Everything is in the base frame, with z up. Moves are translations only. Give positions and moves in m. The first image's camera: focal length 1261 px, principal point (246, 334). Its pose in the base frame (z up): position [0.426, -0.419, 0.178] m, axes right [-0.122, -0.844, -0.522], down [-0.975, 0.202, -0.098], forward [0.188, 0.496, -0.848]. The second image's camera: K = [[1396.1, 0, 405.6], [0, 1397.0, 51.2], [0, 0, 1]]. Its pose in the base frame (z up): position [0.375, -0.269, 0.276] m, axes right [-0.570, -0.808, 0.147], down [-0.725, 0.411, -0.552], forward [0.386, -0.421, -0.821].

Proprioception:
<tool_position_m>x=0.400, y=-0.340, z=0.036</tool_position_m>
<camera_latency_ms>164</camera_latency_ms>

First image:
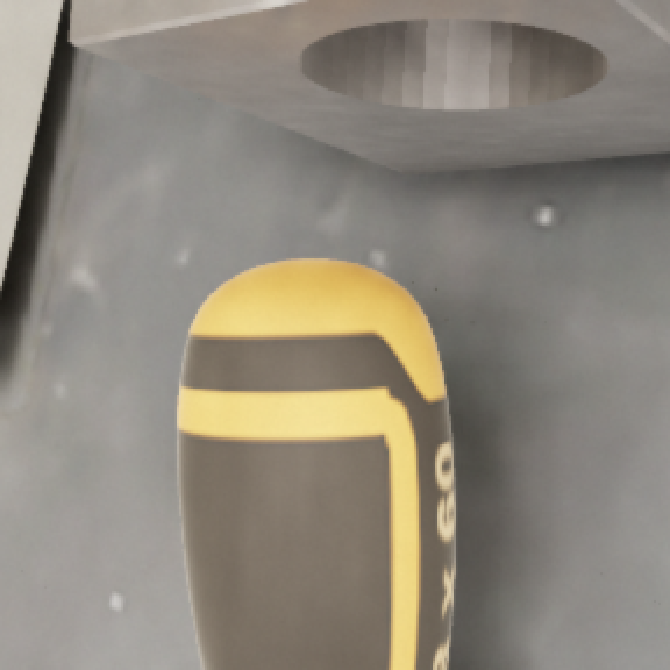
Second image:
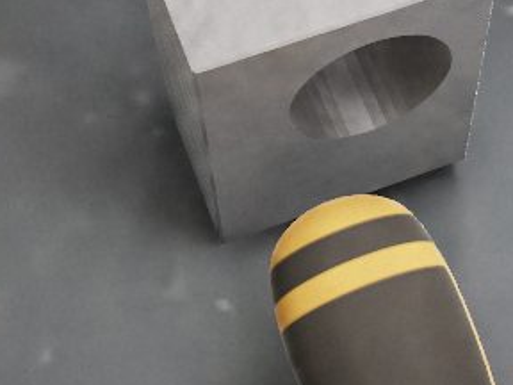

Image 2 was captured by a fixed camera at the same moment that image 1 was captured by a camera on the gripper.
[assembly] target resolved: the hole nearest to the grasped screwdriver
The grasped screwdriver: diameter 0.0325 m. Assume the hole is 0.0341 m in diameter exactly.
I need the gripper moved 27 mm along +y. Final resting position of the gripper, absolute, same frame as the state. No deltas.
x=0.400, y=-0.313, z=0.036
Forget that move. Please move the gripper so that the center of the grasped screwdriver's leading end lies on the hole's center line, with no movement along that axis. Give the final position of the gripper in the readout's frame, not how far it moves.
x=0.396, y=-0.357, z=0.036
